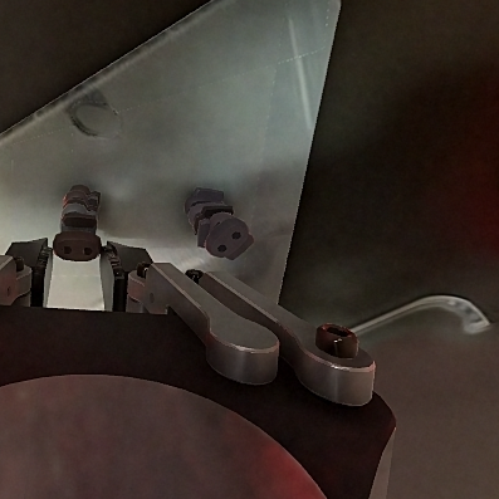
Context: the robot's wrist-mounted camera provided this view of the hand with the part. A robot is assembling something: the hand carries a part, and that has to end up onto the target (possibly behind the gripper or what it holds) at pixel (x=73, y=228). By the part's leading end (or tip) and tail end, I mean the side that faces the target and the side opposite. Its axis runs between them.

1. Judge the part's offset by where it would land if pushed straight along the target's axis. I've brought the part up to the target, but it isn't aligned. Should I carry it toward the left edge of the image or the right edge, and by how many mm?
The left edge, 1.9 mm

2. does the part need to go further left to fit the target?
yes

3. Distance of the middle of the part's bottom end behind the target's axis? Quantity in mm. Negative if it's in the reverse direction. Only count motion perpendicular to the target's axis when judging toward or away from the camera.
0.2
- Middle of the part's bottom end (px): (77, 240)
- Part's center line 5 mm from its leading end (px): (77, 247)
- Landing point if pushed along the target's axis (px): (77, 229)
